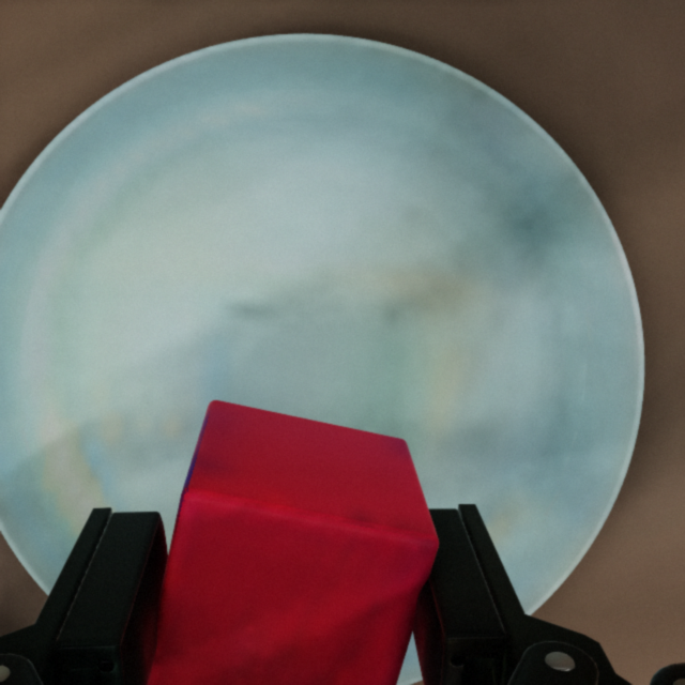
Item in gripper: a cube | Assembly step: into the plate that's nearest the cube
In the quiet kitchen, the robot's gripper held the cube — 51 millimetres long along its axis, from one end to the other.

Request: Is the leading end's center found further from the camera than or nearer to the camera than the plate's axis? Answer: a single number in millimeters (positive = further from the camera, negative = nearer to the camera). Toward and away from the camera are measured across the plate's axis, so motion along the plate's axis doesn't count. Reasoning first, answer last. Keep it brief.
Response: Leading end at (288,506), plate at (311,394)
Gap along the axis ≈ 16.7 mm
Pushed straight in, it lands at (288,482)
Its miss has a component of 86.6 px further from the camera
Scale that way ≈ 3.56 px/mm
Offset = 86.6 / 3.56 = 24.3 mm
=> 24.3
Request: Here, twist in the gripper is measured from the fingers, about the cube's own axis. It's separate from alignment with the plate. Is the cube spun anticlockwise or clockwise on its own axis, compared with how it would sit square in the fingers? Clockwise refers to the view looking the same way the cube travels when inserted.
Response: clockwise
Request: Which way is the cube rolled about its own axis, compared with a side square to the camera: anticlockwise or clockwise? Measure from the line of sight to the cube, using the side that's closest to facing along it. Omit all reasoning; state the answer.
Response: clockwise
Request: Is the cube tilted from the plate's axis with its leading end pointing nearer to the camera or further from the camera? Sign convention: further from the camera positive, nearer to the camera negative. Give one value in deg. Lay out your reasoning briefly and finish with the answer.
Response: If it were straight, the cube would be seen about 22° from end-on
It's seen about 27° from end-on
Its rear end leans 27 - 22 = 5° further from the camera, so its leading end points nearer to the camera
=> -5
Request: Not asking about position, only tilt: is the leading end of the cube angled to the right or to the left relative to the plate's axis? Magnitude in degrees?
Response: right, 1°
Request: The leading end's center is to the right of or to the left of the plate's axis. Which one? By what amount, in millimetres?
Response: left, 7.8 mm
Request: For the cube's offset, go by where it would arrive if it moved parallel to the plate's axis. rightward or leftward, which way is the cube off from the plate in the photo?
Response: leftward
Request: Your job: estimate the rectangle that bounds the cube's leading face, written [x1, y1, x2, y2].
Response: [172, 396, 407, 606]
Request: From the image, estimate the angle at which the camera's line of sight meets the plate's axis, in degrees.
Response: 14°
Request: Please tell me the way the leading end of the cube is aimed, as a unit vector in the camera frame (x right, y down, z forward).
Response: [-0.05, -0.27, 0.96]
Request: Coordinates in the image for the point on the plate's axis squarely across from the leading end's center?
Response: (313,411)
